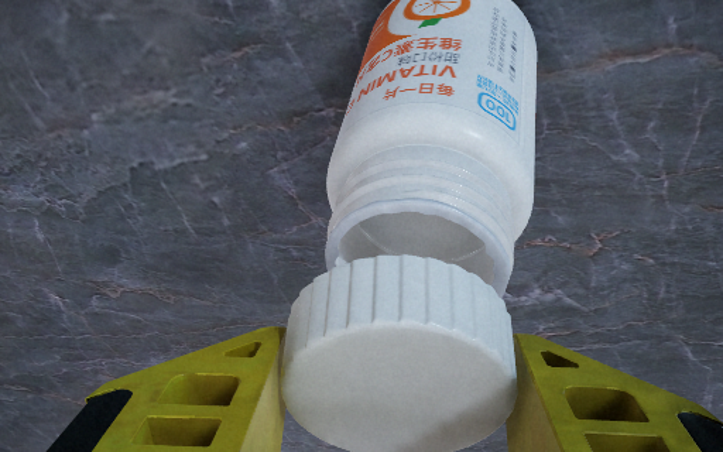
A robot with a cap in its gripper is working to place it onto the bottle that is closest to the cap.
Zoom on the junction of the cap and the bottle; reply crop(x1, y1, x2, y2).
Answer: crop(250, 80, 620, 450)
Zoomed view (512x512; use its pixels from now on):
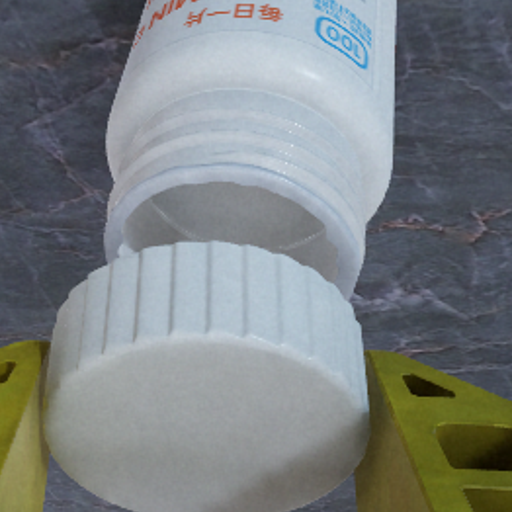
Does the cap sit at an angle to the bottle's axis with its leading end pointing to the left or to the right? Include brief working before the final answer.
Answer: Leading end at (206, 348)
10 mm back along its center line: (205, 409)
If it were straight, that would be at (195, 409)
The difference has a component of 9.7 px to the right
At about 7.77 px/mm, that's 9.7 / 7.77 = 1.2 mm
Its rear end leans asin(1.2 / 10) = 7° that way, so its leading end points to the left
Answer: Left
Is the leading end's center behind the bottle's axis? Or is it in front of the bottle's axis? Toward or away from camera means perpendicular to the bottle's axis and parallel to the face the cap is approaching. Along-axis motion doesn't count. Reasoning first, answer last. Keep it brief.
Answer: Leading end at (206, 348), bottle at (228, 263)
Gap along the axis ≈ 10.8 mm
Pushed straight on, it lands at (216, 289)
Its miss has a component of 26.9 px away from the viewer
Scale that way ≈ 4.69 px/mm
Offset = 26.9 / 4.69 = 5.7 mm
Answer: Behind
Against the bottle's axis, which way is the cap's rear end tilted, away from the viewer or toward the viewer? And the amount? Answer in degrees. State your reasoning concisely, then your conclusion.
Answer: Leading end at (206, 348)
10 mm back along its center line: (205, 409)
If it were straight, that would be at (195, 409)
The difference has a component of 1.4 px toward the viewer
At about 4.43 px/mm, that's 1.4 / 4.43 = 0.3 mm
Its rear end leans asin(0.3 / 10) = 2° that way, so its leading end points away from the viewer
Answer: 2 degrees toward
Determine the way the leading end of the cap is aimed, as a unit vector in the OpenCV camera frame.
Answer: [0.05, -0.69, 0.73]
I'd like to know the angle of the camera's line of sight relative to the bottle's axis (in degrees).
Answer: 48
